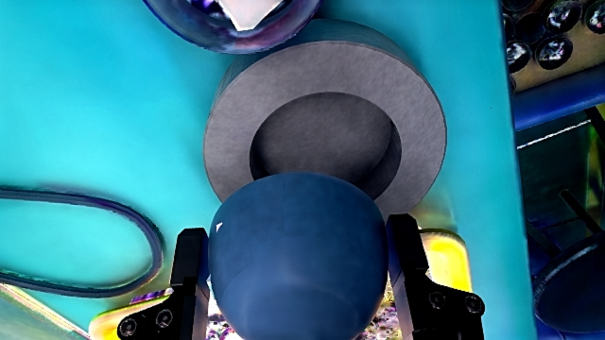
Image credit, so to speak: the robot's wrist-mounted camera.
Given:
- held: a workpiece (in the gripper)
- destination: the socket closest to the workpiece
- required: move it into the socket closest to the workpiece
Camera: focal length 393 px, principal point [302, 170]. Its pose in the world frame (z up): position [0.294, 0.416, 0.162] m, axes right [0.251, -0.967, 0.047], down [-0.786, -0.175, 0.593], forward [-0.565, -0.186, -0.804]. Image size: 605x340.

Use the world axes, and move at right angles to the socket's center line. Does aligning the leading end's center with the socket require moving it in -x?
no
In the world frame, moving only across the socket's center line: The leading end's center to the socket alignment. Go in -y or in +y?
-y
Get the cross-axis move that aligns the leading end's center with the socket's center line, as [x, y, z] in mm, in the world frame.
[10.9, -10.7, 0.0]
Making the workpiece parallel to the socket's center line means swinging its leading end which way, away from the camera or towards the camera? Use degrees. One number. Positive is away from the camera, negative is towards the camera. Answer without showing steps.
-1
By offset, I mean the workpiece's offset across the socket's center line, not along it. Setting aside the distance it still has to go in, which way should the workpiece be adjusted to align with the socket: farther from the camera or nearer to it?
Nearer
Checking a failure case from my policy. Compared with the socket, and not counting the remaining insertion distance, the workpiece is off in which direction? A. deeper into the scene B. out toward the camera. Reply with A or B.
A
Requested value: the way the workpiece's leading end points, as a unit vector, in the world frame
[-0.02, -0.01, -1.00]
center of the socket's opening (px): [325, 161]
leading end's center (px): [298, 242]
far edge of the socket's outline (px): [329, 217]
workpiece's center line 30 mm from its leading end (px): [301, 316]
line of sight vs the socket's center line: 36°
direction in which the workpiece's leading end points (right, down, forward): [-0.04, -0.58, 0.81]
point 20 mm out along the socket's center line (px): [330, 192]
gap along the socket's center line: 37.5 mm
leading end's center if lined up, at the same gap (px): [336, 224]
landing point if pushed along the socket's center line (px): [294, 177]
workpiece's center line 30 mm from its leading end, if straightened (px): [301, 317]
